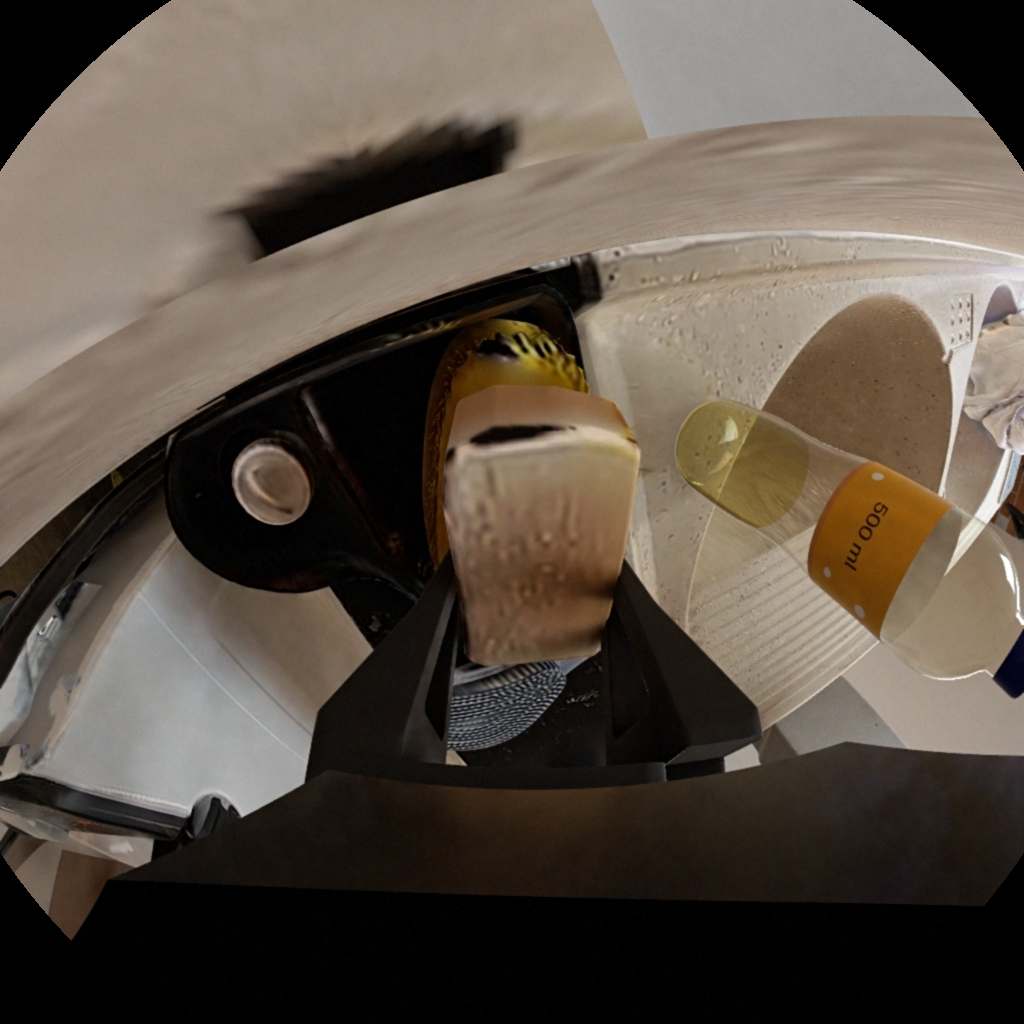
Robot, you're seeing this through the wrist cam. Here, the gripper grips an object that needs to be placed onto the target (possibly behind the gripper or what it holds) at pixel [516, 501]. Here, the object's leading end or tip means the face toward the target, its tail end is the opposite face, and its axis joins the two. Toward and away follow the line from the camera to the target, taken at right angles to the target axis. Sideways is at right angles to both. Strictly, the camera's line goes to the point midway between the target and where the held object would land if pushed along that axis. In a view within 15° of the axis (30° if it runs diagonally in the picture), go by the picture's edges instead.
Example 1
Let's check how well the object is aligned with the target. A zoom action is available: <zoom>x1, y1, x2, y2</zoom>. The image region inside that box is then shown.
<zoom>280, 240, 790, 750</zoom>
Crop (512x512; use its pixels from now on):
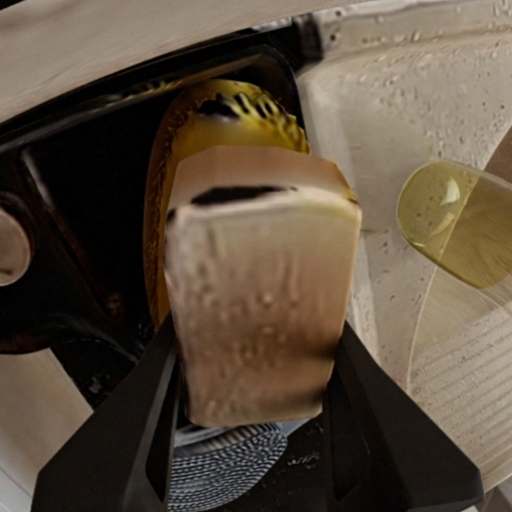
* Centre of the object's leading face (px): (253, 274)
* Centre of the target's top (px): (237, 262)
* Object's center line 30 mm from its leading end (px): (255, 344)
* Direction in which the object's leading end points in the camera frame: [0.02, -0.62, 0.78]
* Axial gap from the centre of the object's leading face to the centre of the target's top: 21 mm
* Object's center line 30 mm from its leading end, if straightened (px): (284, 325)
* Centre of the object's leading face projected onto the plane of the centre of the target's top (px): (237, 249)
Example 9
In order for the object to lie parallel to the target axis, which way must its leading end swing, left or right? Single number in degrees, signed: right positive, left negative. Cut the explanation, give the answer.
-18
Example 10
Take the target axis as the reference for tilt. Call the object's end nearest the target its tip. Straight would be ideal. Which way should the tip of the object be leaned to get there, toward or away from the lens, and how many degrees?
Away from the lens, 3°
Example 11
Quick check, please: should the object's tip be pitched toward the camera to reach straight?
No
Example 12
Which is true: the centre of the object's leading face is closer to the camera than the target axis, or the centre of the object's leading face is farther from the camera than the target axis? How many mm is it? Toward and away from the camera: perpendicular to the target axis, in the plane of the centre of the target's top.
Closer, 5 mm
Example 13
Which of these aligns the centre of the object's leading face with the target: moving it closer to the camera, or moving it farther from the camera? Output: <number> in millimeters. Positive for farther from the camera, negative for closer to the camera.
5
